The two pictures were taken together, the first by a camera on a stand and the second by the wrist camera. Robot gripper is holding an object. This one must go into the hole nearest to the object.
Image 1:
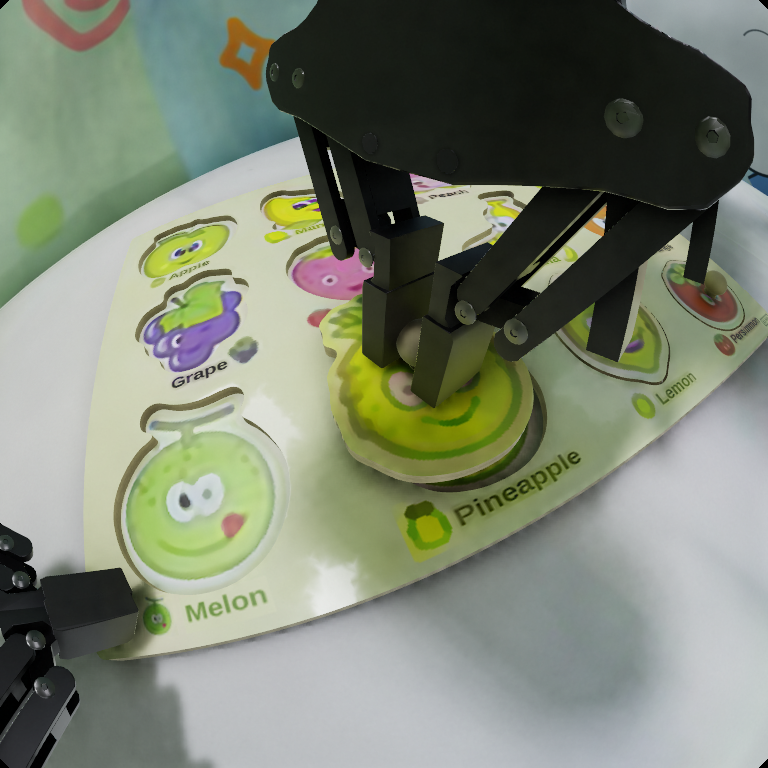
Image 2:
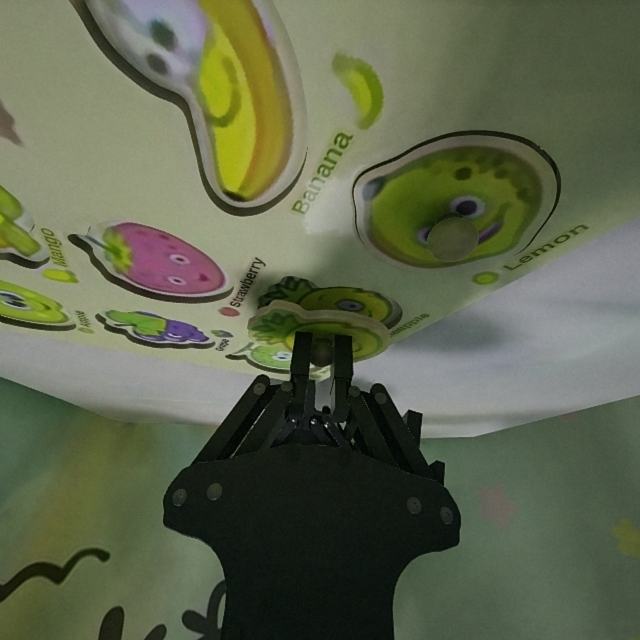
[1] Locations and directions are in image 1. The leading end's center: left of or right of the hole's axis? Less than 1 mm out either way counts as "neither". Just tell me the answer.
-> Left

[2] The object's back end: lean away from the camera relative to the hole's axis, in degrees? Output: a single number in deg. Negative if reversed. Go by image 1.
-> +1

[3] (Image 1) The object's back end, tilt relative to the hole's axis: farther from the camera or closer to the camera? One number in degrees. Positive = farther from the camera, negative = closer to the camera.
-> +1

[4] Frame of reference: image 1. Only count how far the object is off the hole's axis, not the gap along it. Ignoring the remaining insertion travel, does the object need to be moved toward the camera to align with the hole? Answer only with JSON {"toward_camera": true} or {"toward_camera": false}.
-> {"toward_camera": false}

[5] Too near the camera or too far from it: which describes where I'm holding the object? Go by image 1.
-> Too near the camera.
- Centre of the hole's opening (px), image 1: (442,382)
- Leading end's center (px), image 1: (417,369)
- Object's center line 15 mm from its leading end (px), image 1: (418,327)
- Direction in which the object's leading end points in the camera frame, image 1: [0.06, 0.61, 0.79]
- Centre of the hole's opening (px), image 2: (330,313)
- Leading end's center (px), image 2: (319,332)
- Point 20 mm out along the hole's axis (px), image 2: (328,355)
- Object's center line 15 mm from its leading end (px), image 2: (317,364)
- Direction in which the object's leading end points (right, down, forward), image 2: [0.06, -0.89, 0.46]
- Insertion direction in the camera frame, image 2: [0.05, -0.89, 0.45]
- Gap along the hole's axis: 7 mm
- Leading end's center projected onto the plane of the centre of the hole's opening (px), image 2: (320,318)
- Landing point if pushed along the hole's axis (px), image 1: (417,385)

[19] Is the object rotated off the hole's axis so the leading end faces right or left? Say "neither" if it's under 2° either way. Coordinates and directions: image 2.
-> neither
